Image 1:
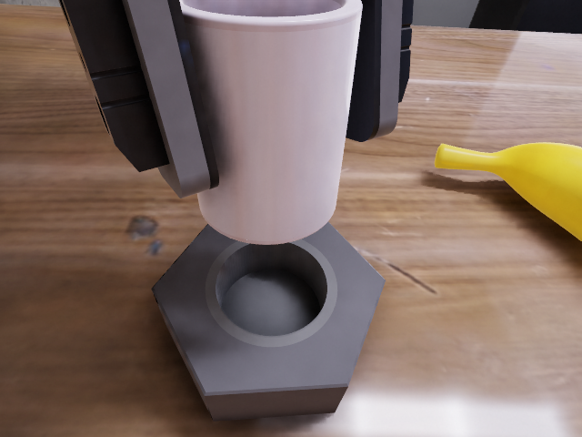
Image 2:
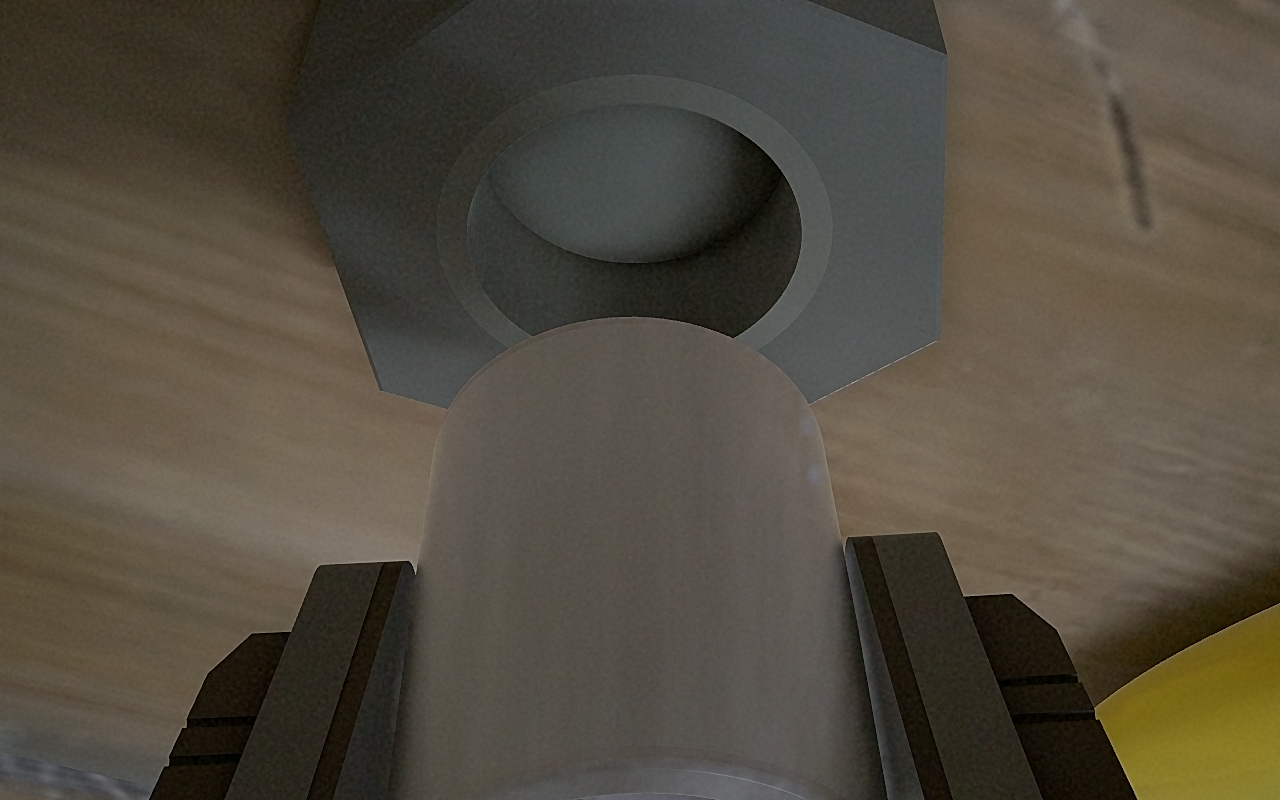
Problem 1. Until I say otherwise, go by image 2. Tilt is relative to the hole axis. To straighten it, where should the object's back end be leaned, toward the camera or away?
It should be leaned away from the camera.

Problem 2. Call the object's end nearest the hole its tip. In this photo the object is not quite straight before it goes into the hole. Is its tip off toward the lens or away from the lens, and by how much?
Away from the lens, 7°

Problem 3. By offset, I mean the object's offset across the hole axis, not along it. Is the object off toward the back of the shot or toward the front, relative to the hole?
Toward the front
